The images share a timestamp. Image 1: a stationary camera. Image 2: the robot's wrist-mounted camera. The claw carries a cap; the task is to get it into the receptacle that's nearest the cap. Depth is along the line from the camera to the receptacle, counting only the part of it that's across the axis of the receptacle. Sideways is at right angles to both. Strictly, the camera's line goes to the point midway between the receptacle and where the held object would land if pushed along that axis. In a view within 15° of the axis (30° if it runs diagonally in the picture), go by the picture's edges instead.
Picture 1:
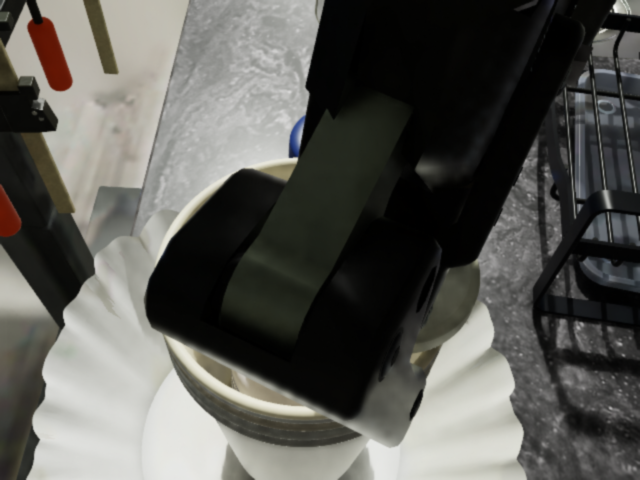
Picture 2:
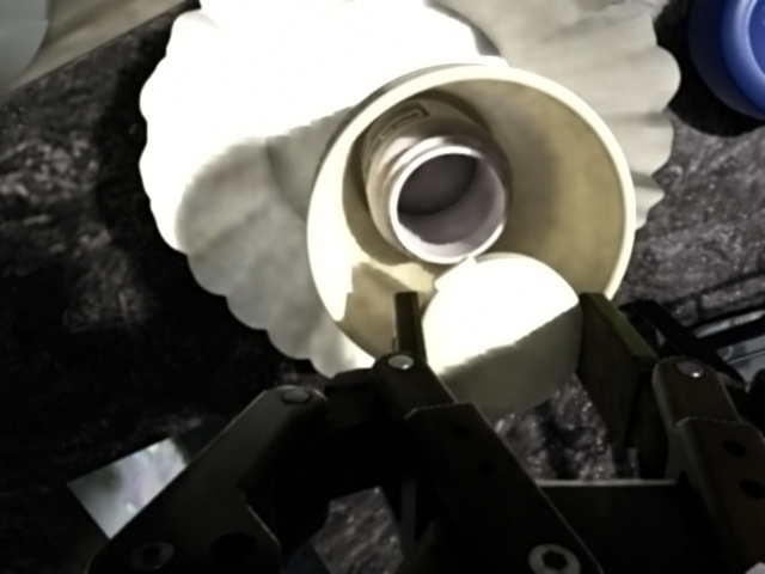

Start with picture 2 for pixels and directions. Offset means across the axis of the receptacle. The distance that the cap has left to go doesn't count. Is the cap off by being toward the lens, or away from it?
Away from the lens, 24.6 mm.

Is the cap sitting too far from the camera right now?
Yes

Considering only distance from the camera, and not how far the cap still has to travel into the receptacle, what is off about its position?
It is too far from the camera

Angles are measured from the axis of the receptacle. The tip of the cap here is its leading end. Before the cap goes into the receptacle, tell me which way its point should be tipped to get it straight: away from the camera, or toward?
Toward

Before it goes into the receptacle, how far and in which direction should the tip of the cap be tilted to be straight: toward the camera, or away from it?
3° toward the camera

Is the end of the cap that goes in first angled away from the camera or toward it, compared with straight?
away
